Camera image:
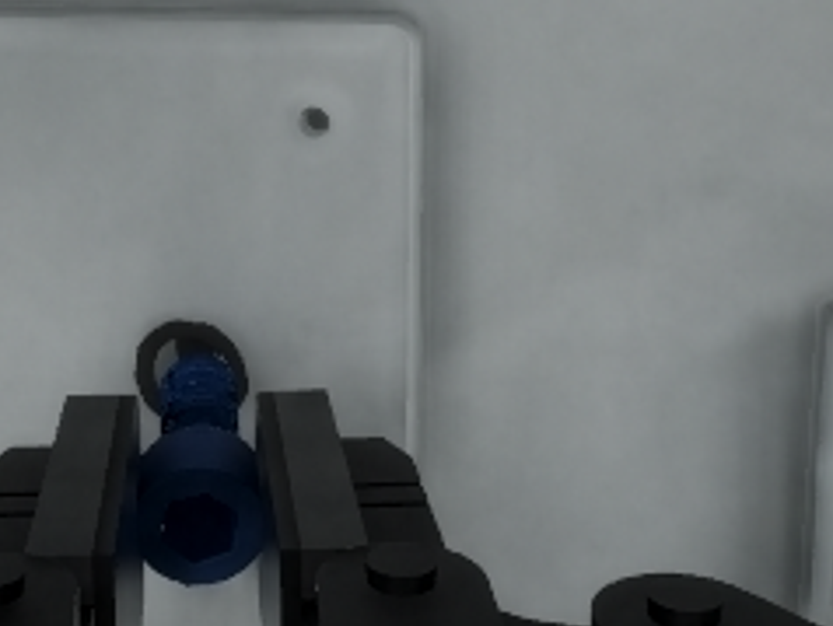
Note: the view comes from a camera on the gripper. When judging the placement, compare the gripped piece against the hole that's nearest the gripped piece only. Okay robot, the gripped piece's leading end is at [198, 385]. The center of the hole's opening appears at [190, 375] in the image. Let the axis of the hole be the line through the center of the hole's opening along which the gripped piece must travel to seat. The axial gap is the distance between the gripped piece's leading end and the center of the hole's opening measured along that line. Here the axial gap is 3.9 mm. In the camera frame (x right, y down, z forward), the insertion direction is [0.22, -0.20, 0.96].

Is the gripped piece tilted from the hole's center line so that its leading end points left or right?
Left

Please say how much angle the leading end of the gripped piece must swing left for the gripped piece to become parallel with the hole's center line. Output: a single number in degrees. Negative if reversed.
-14

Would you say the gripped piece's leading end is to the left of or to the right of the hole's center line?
Right

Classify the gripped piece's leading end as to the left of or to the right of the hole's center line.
Right

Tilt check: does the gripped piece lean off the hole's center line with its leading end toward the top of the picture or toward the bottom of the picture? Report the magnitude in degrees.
Up, 8°

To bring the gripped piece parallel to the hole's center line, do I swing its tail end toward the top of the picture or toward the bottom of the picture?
Up
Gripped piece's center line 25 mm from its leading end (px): [198, 508]
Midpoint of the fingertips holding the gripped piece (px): [199, 518]
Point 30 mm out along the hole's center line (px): [108, 478]
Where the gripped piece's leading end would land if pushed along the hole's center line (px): [207, 374]
